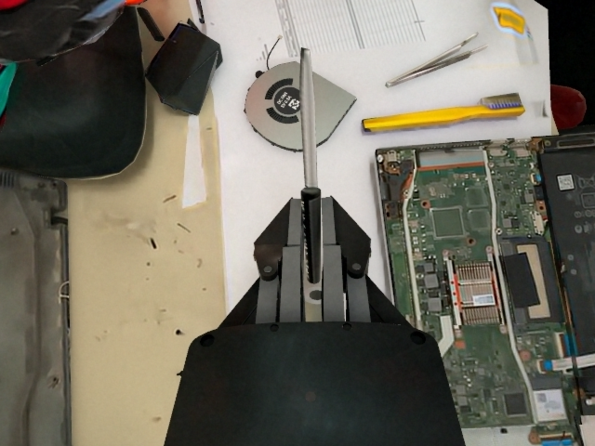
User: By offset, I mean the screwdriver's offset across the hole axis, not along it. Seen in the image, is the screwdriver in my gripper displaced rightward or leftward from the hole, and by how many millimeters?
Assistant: Leftward, 1.7 mm
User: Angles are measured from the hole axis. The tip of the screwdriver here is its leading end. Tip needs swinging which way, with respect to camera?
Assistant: Toward the camera.
